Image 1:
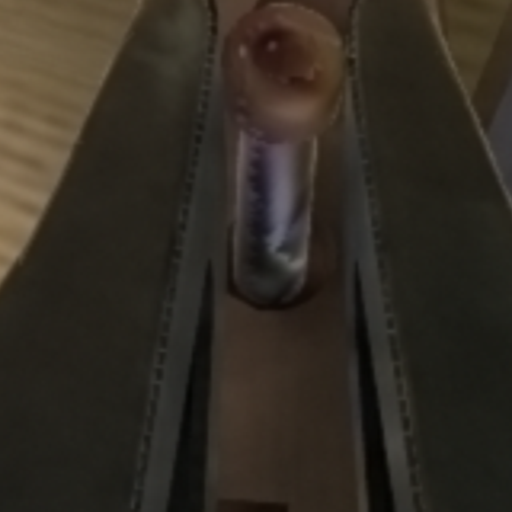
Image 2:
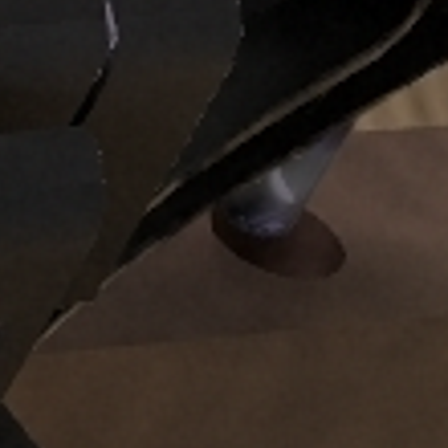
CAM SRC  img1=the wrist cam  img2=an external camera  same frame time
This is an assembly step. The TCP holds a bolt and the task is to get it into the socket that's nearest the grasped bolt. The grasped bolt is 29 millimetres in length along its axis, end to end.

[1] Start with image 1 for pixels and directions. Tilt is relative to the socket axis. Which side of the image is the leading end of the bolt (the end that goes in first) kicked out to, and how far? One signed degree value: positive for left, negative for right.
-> 9°

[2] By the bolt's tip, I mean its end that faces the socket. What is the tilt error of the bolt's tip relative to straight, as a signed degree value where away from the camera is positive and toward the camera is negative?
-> +2°

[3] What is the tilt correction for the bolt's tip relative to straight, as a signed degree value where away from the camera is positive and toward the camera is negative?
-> -2°

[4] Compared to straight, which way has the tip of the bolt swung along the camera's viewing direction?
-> Away from the camera

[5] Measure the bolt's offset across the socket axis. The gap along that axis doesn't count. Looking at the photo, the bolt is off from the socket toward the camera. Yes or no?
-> Yes

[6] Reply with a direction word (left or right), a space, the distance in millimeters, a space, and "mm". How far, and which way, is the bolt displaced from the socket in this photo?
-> left 1 mm

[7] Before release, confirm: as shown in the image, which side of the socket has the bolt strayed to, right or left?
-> Left

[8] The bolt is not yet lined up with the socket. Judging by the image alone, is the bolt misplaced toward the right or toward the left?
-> Toward the left
